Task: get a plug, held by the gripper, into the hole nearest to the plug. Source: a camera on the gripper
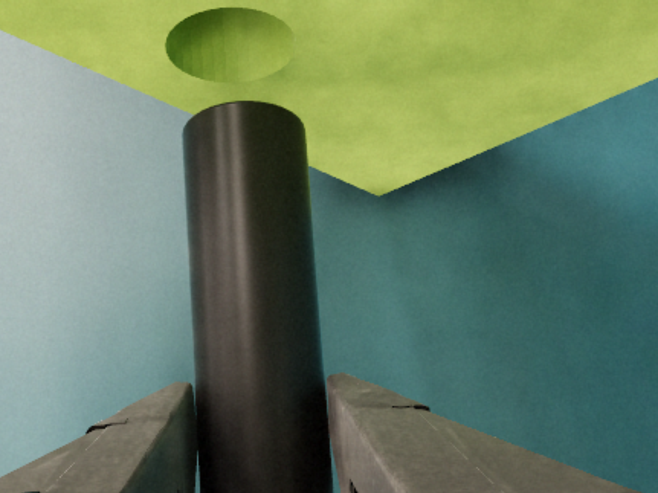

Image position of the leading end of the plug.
[243, 130]
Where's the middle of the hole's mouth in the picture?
[231, 47]
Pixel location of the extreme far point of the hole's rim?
[233, 82]
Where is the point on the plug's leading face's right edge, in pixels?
[305, 128]
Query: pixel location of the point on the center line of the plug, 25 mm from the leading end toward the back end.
[252, 263]
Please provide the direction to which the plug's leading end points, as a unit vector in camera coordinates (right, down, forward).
[-0.08, -0.98, 0.19]
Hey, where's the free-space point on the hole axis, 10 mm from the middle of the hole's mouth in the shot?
[234, 99]
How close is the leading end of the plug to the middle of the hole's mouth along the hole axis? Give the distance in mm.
14 mm
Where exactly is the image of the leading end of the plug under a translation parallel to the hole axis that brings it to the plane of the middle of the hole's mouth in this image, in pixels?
[238, 57]
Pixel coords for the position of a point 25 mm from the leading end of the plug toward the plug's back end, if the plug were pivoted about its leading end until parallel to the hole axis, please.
[252, 264]
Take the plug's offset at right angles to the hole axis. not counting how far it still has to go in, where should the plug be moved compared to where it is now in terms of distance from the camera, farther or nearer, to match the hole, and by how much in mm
nearer, 3 mm
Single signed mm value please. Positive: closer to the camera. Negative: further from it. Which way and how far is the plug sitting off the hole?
-3
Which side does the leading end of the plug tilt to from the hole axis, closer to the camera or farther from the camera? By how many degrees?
0°
